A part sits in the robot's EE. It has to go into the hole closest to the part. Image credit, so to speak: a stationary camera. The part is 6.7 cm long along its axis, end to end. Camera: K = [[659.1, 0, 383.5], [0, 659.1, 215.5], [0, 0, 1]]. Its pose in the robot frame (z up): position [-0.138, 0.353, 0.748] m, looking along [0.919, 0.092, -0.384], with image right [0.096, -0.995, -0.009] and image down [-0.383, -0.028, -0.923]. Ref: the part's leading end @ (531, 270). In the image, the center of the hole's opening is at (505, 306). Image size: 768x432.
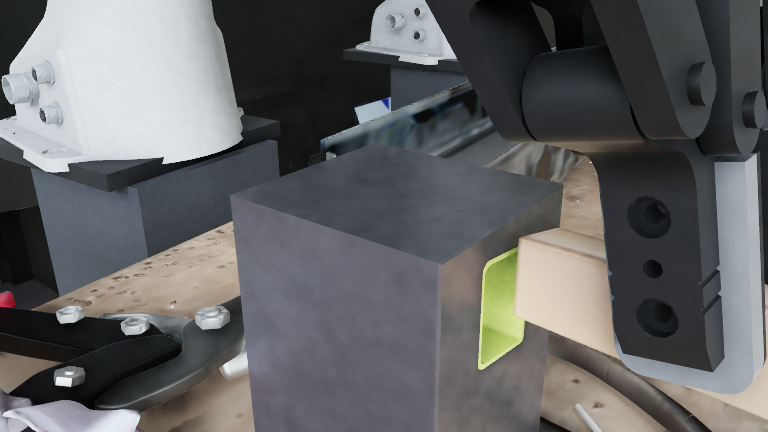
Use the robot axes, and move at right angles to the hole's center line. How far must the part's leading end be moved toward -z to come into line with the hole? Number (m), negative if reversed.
+0.0106

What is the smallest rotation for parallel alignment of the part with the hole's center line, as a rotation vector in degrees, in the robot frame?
[1, 0, 6]

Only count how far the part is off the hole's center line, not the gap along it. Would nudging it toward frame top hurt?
Yes

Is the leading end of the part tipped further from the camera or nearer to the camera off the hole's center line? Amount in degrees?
Further, 5.3°

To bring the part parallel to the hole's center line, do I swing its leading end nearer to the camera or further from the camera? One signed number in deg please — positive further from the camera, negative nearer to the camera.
-5.3

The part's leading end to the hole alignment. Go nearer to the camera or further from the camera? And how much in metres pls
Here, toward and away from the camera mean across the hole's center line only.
Further, 0.0055 m

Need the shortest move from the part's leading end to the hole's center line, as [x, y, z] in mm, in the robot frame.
[0.1, 0.0, -10.6]
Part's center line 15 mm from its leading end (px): (597, 293)
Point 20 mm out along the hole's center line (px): (592, 336)
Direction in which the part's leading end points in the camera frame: [-0.72, -0.25, 0.65]
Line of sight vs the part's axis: 62.9°
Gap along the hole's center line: 0.0054 m
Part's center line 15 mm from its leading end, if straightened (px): (600, 291)
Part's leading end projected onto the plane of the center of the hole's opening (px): (508, 263)
